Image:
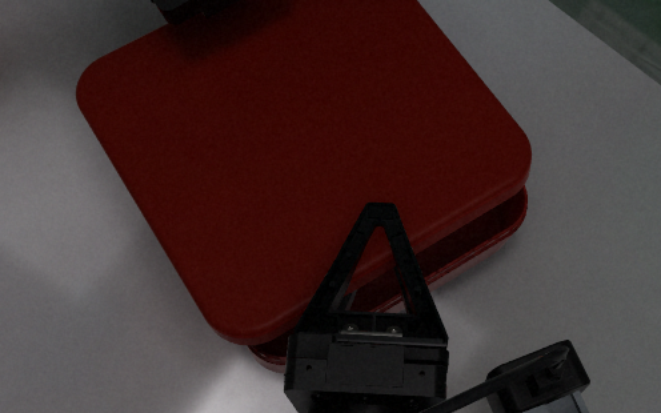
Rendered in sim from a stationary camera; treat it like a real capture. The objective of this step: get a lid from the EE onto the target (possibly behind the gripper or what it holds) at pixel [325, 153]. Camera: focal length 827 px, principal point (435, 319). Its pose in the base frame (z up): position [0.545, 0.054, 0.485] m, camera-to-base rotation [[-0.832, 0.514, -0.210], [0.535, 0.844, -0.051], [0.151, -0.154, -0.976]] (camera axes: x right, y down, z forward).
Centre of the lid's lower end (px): (303, 131)
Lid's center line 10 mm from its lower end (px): (300, 120)
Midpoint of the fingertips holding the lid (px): (383, 214)
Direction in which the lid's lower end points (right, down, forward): [0.01, 0.35, 0.94]
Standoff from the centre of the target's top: 27.2 mm
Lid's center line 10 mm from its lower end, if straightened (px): (303, 124)
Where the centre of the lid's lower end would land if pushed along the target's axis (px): (303, 150)
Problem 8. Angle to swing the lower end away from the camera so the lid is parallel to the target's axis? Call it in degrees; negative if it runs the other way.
12
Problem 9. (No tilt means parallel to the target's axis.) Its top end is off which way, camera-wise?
Away from the camera.
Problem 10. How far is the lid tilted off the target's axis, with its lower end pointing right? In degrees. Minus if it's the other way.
9
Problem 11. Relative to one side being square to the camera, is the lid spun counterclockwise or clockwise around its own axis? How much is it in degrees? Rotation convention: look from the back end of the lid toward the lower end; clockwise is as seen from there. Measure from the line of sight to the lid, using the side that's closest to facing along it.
Counterclockwise, 17 deg
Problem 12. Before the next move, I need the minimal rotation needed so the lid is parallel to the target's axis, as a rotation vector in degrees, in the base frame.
[-14, -1, 0]
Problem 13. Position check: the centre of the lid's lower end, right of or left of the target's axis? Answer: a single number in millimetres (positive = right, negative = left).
-12.2
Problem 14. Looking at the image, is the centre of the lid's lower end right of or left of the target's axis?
Left
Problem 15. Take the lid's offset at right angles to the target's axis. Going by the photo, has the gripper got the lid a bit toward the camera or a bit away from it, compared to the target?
A bit away from the camera, 1.4 mm.
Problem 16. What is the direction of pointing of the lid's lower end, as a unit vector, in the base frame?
[-0.02, 0.25, -0.97]
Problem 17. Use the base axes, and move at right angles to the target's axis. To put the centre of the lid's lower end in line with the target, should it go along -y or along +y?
+y
